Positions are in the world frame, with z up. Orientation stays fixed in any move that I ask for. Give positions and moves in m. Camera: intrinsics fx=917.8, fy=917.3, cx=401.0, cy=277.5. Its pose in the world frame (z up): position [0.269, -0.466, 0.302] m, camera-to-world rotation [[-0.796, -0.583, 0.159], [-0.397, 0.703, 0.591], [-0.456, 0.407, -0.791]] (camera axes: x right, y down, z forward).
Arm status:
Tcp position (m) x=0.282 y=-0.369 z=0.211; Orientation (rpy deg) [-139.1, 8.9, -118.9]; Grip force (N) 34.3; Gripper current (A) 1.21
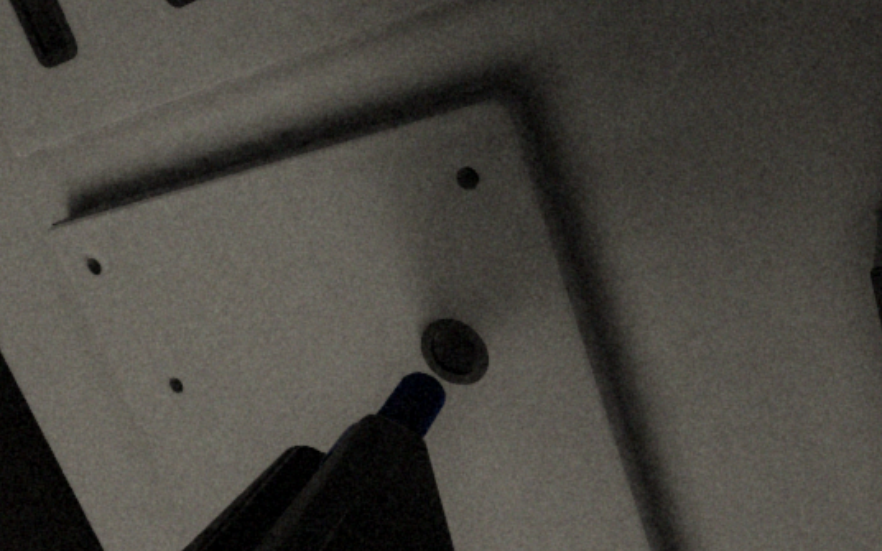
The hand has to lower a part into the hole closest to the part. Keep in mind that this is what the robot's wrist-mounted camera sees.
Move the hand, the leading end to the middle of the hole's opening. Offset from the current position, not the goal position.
x=0.000 y=-0.004 z=-0.009
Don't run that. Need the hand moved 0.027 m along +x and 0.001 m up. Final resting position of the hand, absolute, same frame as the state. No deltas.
x=0.309 y=-0.369 z=0.212
